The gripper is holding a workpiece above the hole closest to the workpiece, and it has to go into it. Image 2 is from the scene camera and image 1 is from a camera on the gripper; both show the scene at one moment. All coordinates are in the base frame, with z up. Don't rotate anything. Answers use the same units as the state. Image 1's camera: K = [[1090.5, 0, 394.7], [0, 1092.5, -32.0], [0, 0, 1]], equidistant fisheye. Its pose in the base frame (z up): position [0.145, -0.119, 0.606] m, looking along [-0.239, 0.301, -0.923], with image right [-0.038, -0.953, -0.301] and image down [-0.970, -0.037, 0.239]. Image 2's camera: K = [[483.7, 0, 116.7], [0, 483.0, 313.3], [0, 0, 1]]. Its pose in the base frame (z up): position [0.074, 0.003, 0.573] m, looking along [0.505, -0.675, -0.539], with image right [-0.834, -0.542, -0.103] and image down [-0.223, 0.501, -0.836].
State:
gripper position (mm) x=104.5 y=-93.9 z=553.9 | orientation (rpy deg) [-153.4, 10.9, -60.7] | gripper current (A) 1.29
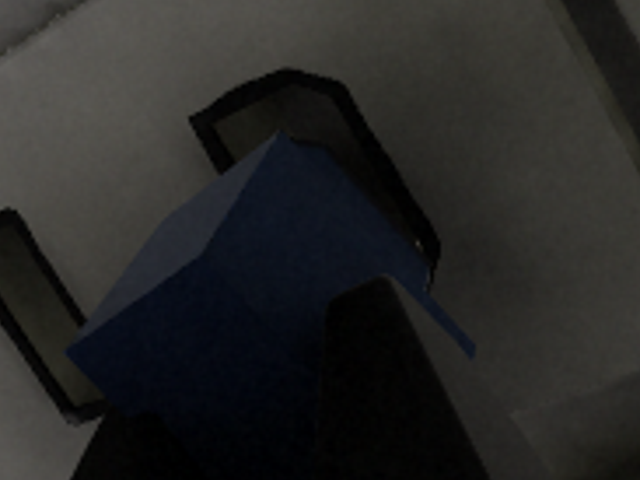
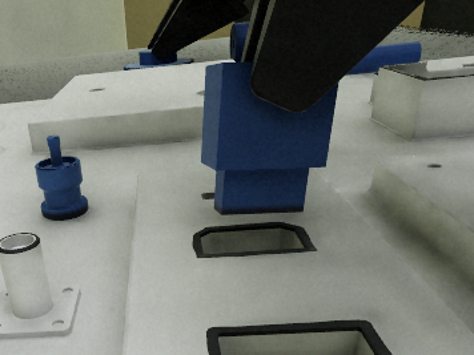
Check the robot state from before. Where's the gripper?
x=104.5 y=-93.9 z=553.9
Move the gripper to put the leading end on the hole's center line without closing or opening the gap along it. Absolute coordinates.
x=104.2 y=-90.3 z=553.9
